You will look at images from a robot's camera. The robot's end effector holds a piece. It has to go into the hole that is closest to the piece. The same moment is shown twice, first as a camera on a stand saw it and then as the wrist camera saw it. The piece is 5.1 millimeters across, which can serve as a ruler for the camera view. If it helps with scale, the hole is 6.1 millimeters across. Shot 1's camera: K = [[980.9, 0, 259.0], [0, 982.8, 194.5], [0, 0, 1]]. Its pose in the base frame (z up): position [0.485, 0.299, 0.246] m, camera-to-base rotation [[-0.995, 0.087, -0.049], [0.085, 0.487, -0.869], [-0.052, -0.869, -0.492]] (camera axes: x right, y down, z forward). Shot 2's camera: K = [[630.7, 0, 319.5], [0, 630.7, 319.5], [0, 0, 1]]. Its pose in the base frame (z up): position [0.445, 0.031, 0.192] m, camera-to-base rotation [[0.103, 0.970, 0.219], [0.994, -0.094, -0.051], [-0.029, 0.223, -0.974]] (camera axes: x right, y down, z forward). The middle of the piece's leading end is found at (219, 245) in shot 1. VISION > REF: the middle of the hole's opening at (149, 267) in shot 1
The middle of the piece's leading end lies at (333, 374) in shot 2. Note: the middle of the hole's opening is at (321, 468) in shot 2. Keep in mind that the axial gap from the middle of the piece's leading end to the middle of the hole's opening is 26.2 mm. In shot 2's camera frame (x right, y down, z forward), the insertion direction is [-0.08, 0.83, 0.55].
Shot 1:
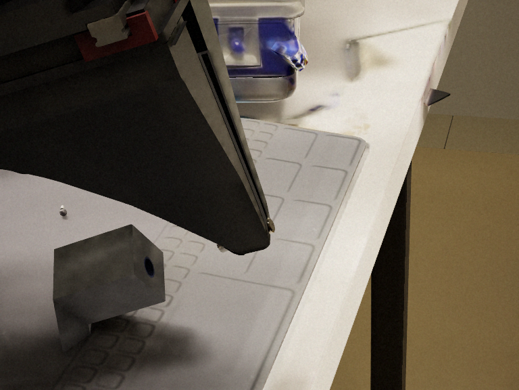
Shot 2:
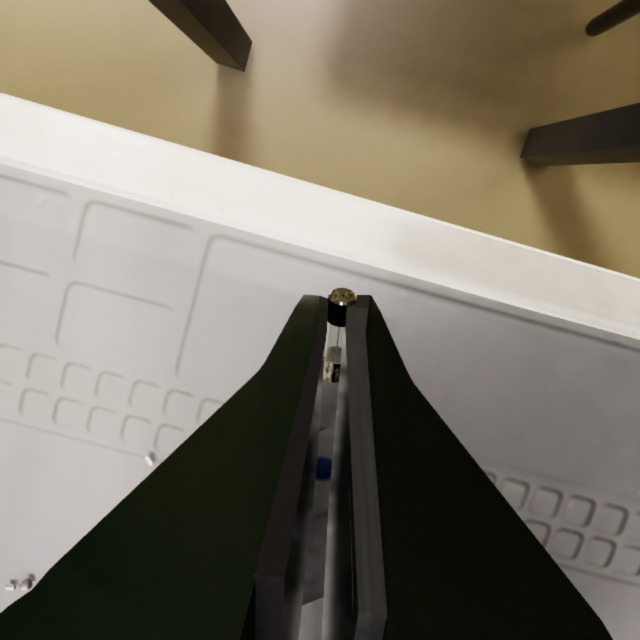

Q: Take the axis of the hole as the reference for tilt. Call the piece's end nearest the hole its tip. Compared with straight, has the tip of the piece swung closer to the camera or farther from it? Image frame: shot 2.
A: farther
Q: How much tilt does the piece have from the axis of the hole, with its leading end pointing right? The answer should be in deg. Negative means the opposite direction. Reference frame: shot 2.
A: 0
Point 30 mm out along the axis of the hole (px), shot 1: (230, 242)
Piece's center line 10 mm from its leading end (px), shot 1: (246, 235)
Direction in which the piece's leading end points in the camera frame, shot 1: [-0.88, 0.36, 0.32]
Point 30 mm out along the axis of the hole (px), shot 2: (334, 359)
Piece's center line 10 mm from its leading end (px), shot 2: (338, 335)
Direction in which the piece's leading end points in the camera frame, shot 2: [-0.07, 0.78, 0.62]
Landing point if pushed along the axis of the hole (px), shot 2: (323, 468)
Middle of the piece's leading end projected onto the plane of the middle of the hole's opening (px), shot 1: (149, 267)
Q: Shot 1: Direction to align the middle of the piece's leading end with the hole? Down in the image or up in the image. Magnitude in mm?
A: Up, 0.1 mm
